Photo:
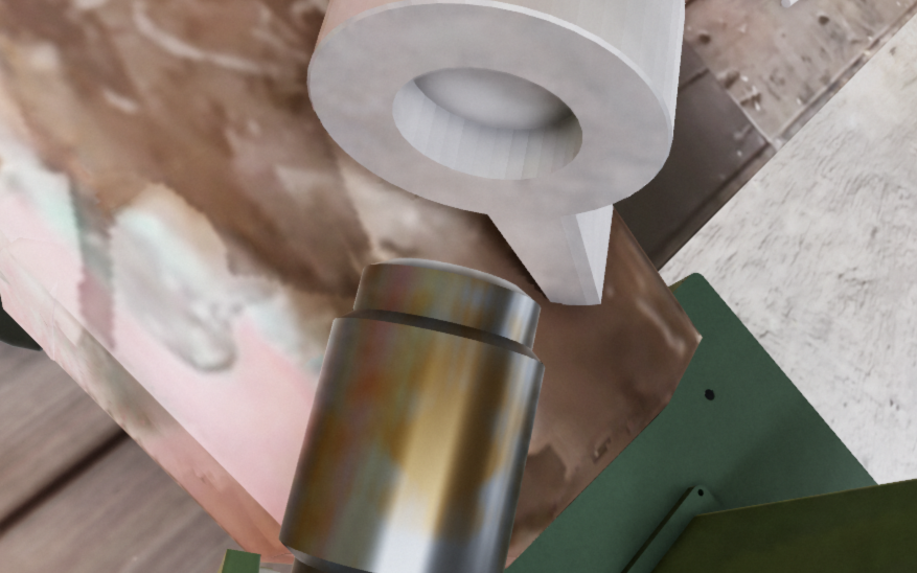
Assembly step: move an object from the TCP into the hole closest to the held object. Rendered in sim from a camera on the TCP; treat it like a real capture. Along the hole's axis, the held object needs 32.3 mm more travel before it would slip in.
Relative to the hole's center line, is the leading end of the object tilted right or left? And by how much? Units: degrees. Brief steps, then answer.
Leading end at (454, 278)
30 mm back along its center line: (412, 465)
If it were straight, that would be at (416, 462)
The difference has a component of 3.5 px left
At about 6.68 px/mm, that's 3.5 / 6.68 = 0.5 mm
Its tail end leans asin(0.5 / 30) = 1° that way, so its leading end points right
Answer: 1° right
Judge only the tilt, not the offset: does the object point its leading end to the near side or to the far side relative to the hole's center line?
near side
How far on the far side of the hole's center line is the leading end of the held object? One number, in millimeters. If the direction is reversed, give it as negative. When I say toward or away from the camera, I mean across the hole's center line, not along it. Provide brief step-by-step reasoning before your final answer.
Leading end at (454, 278), hole at (486, 128)
Gap along the axis ≈ 32.3 mm
Pushed straight in, it lands at (488, 113)
Its miss has a component of 15.1 px to the near side
Scale that way ≈ 3.15 px/mm
Offset = 15.1 / 3.15 = 4.8 mm
Answer: -4.8
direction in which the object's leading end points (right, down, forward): [0.21, -0.95, 0.21]
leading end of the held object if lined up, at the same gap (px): (453, 289)
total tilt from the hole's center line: 13°
